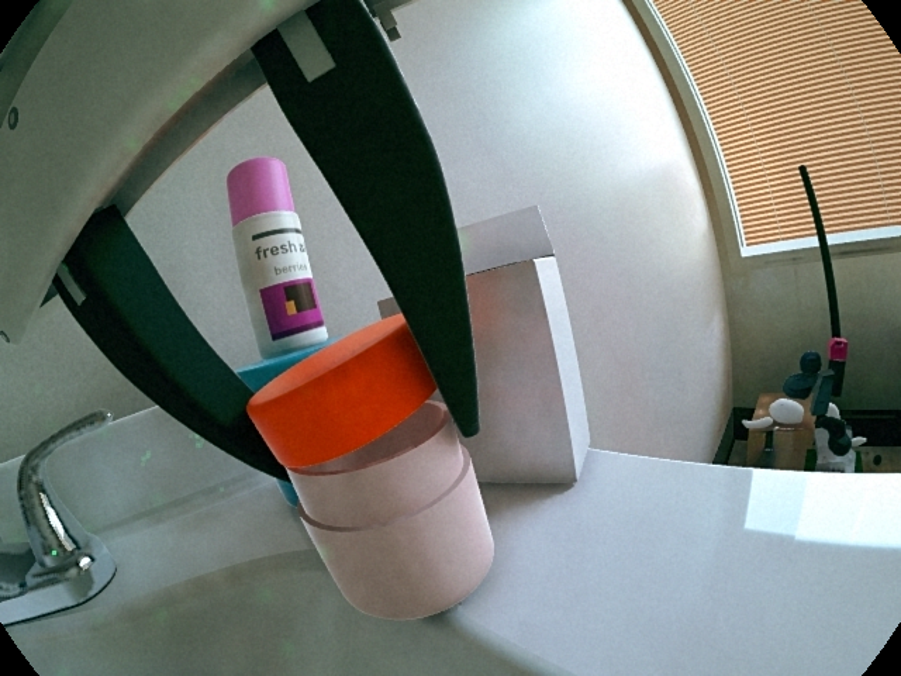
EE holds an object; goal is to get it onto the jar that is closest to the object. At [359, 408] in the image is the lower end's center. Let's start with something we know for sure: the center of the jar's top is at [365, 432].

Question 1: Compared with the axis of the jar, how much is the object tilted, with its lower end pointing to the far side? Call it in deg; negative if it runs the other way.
2.1
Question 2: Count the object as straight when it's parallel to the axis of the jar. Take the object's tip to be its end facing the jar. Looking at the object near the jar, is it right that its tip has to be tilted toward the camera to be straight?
Yes
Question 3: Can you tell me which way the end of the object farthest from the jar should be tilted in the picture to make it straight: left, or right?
Right
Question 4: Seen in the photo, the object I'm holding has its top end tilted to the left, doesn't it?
Yes
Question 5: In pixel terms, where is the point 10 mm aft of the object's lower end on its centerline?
[341, 378]
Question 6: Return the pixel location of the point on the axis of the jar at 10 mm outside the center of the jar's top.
[354, 400]
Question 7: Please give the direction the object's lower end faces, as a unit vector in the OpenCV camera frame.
[0.42, 0.88, 0.22]
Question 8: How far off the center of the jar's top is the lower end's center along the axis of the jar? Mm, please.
7.0 mm
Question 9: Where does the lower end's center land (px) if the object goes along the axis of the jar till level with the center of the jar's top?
[366, 430]
